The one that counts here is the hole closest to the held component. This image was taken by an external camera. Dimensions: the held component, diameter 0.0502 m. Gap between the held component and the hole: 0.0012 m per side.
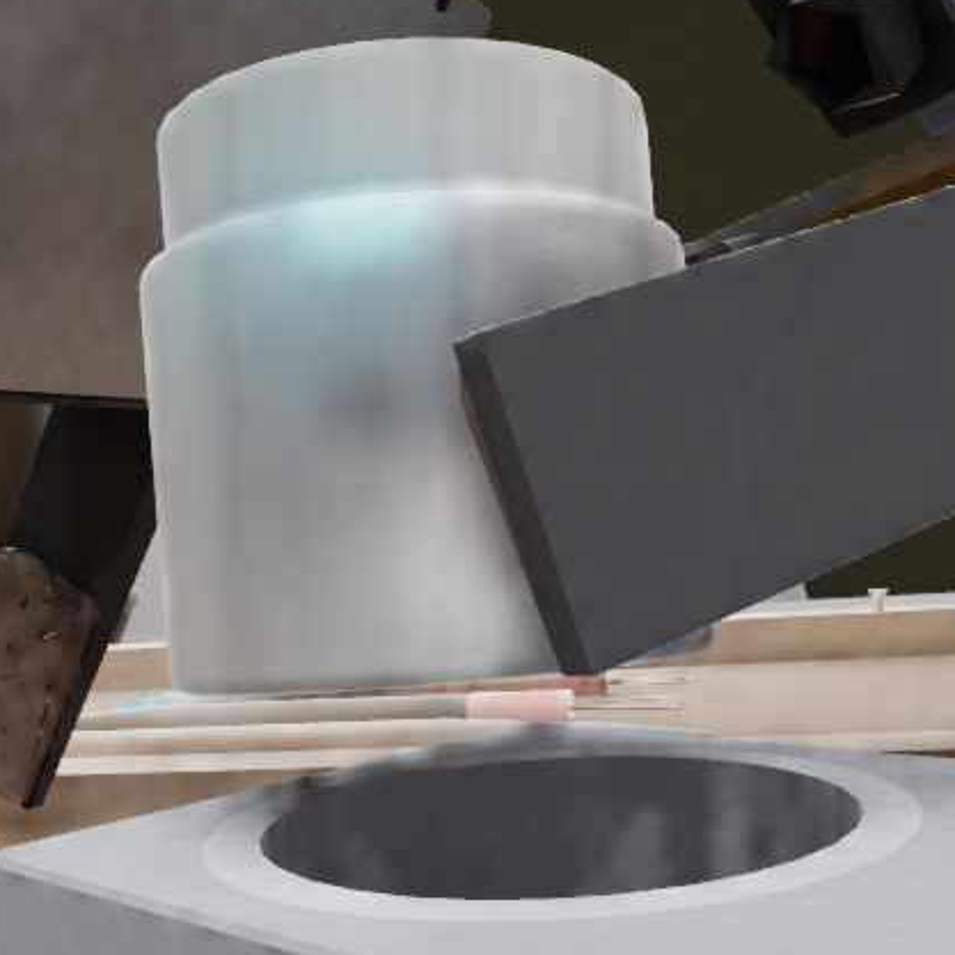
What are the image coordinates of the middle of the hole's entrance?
(558, 813)
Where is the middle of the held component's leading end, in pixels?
(445, 670)
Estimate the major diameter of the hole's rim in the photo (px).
602 px
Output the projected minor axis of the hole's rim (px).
140 px
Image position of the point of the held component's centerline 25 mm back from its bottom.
(424, 404)
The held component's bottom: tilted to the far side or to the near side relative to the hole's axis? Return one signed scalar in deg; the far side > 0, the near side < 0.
-4
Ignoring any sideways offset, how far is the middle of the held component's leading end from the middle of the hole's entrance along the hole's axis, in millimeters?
13 mm
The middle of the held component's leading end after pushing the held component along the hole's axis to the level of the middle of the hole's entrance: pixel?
(454, 802)
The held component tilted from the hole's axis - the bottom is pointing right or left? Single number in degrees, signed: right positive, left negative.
1
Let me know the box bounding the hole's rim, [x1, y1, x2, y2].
[260, 756, 861, 899]
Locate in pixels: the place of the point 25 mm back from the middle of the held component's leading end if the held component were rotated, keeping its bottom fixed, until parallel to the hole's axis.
(428, 402)
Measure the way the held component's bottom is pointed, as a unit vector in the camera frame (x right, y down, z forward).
[0.08, 1.00, -0.01]
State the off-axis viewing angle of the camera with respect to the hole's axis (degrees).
77°
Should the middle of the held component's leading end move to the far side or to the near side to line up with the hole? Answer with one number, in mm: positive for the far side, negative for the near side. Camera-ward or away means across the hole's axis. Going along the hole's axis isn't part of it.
-7
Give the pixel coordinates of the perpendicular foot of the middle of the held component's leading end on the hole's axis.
(549, 673)
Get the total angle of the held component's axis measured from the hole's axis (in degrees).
4°
